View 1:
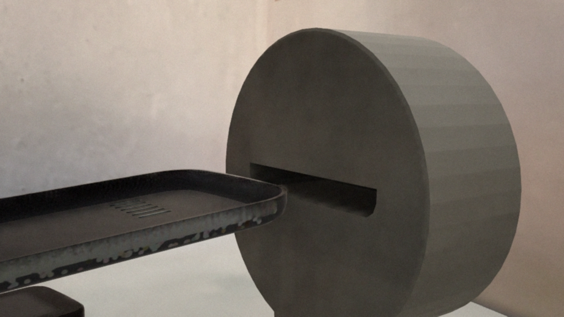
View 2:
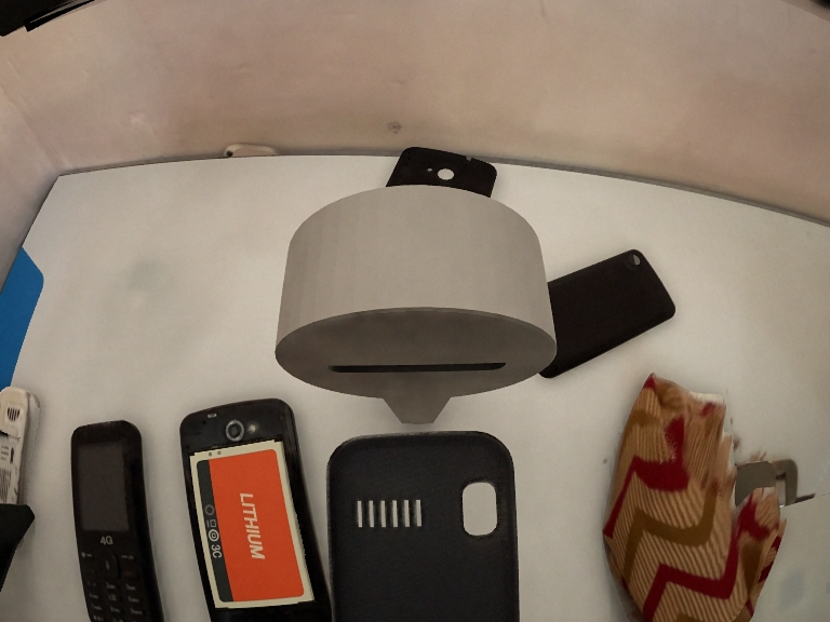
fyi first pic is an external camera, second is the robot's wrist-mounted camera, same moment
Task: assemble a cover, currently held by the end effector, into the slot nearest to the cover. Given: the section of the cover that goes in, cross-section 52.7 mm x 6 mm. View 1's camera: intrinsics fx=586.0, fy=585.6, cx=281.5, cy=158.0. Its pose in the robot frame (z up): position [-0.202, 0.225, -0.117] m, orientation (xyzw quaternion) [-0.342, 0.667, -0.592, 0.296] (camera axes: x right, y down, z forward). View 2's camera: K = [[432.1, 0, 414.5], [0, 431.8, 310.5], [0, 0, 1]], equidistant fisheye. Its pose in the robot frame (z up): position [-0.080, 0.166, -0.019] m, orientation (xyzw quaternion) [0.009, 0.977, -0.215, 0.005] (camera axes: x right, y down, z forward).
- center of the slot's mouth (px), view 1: (304, 187)
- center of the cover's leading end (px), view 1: (242, 186)
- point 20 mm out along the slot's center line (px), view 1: (241, 194)
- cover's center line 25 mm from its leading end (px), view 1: (150, 205)
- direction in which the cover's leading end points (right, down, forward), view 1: [0.79, -0.15, 0.59]
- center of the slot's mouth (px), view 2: (416, 368)
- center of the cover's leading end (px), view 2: (418, 432)
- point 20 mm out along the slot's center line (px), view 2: (417, 433)
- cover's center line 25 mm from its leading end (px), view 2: (421, 518)
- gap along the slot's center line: 19.9 mm
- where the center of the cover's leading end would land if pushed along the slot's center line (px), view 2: (417, 366)
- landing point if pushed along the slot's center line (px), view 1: (305, 179)

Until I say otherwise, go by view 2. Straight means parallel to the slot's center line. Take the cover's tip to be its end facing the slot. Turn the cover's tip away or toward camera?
away

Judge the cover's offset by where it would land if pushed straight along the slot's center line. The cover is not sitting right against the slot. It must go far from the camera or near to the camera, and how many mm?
Far from the camera, by 2.2 mm.

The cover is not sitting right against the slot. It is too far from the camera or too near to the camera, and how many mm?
Too near to the camera, by 2.2 mm.
